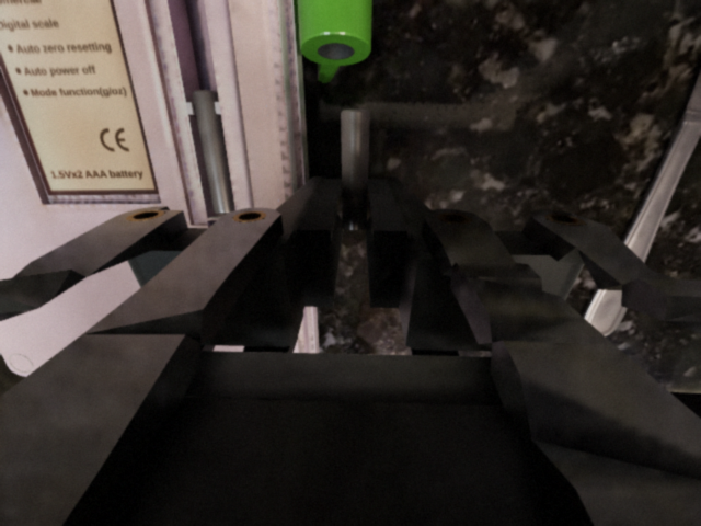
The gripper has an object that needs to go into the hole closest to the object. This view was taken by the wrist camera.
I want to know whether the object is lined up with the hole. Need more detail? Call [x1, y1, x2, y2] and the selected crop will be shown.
[180, 0, 460, 280]
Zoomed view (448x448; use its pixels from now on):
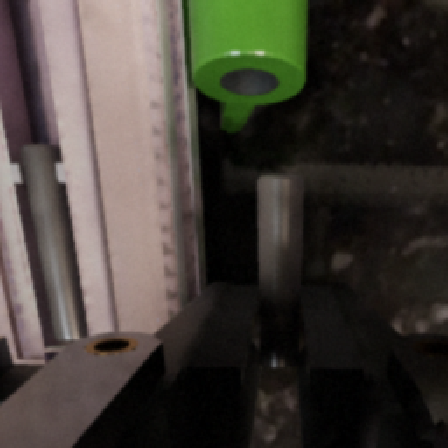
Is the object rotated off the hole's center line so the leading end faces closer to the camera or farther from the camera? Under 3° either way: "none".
closer
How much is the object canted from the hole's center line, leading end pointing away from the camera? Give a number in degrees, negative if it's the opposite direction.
-7
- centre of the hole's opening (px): (249, 82)
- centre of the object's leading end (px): (280, 175)
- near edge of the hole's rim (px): (248, 70)
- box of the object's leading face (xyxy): [257, 173, 304, 178]
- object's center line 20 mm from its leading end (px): (280, 271)
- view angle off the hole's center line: 69°
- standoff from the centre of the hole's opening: 18 mm
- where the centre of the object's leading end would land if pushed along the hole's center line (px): (281, 79)
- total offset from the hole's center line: 7 mm
